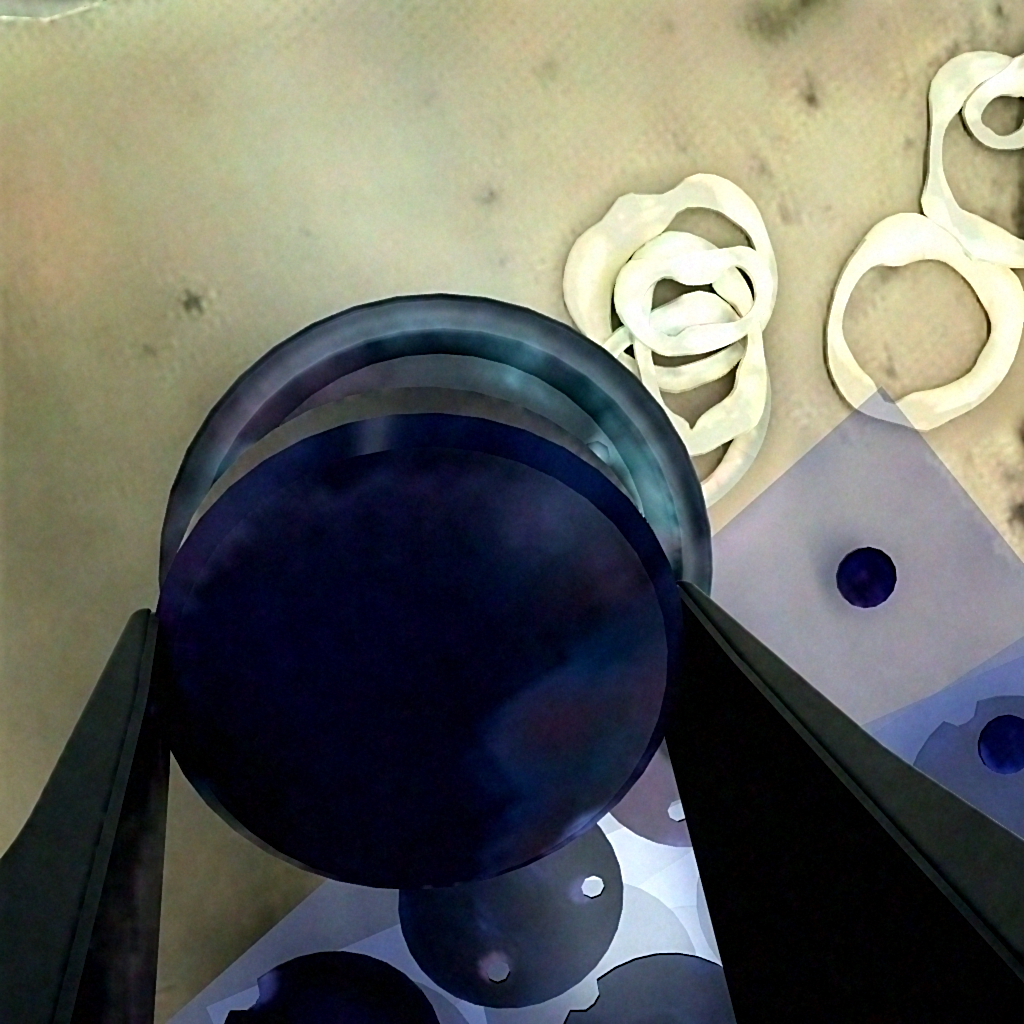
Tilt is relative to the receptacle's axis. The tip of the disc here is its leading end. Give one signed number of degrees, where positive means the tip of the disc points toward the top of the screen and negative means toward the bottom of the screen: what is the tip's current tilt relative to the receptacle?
16
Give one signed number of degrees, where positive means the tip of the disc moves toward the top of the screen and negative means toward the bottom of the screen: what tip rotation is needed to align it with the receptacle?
-16
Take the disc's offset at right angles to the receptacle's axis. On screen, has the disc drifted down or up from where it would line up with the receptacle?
Down
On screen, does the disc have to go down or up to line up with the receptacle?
Up
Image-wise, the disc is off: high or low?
Low
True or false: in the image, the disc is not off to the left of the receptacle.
False
